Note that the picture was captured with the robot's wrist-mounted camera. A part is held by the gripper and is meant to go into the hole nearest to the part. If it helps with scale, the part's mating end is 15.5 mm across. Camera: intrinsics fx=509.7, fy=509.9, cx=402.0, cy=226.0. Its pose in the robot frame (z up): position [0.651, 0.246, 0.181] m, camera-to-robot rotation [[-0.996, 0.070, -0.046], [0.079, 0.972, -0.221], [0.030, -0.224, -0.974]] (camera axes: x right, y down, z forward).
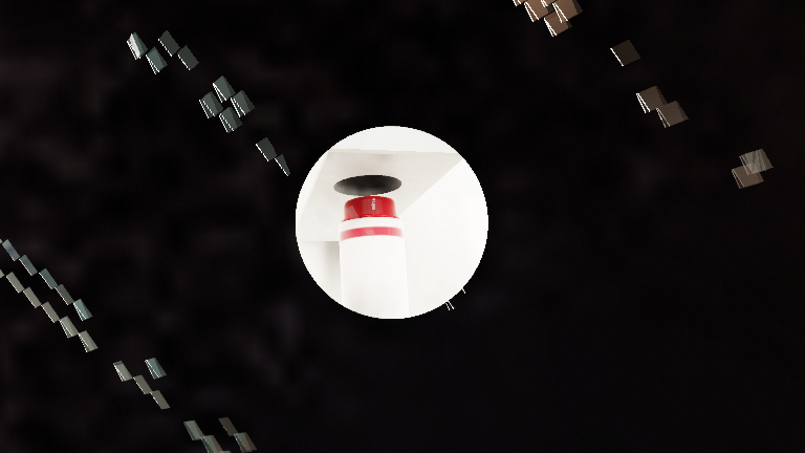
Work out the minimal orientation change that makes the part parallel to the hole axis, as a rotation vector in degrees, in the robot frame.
[1, 0, 0]

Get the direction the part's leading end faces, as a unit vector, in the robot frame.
[-0.01, -1.00, 0.02]

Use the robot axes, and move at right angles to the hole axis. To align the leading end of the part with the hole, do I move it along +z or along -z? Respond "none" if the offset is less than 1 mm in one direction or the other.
+z

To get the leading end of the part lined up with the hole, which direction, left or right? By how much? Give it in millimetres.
0.2 mm left

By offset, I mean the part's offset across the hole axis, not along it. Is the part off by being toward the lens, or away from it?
Away from the lens, 3.4 mm.

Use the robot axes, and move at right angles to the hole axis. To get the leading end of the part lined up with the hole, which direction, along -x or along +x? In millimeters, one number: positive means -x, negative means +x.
-0.1

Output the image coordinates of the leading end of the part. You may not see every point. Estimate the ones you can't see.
(369, 201)

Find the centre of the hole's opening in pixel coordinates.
(367, 186)

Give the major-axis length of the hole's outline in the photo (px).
68

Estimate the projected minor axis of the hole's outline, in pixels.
21

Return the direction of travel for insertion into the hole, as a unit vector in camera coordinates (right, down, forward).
[-0.08, -0.97, 0.22]

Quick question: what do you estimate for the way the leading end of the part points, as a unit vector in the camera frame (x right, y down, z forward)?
[-0.07, -0.98, 0.20]

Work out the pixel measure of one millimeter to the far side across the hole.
1.3

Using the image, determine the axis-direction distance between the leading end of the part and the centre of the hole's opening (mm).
2.8

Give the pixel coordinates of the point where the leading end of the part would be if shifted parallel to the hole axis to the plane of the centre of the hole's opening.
(368, 190)

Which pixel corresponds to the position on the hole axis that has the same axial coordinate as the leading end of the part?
(368, 197)
